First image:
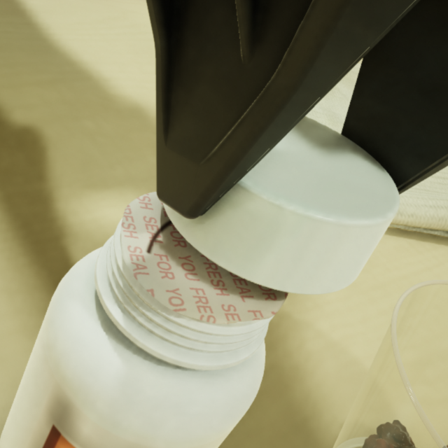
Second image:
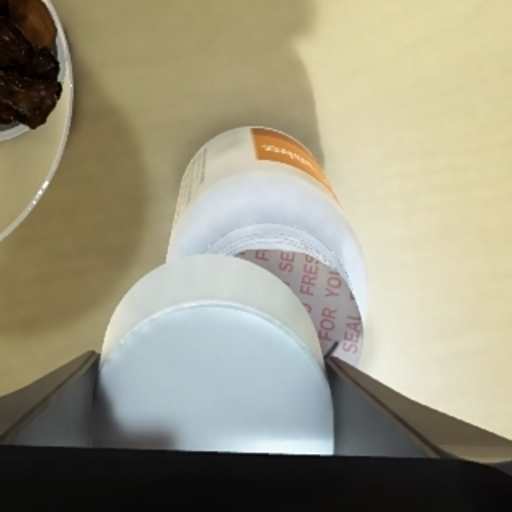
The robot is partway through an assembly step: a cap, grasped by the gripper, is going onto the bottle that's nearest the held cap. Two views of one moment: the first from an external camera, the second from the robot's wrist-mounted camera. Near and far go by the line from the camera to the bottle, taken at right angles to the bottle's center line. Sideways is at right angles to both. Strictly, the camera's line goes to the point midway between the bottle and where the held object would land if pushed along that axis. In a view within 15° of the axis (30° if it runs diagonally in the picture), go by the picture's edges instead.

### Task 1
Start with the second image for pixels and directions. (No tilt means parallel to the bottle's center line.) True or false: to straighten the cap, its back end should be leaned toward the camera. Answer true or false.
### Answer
true
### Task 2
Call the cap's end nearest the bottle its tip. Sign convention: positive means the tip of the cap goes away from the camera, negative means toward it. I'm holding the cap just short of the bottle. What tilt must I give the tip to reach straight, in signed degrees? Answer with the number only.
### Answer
5.3
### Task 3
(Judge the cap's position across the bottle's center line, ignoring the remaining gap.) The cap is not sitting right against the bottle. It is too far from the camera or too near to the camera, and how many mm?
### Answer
Too far from the camera, by 2.2 mm.
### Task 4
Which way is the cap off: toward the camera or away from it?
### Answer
Away from the camera, 2.2 mm.
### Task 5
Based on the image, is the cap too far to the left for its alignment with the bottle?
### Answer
Yes
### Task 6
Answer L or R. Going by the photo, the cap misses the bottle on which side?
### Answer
L
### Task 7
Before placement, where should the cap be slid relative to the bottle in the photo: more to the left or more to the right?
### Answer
It should be slid more to the right.
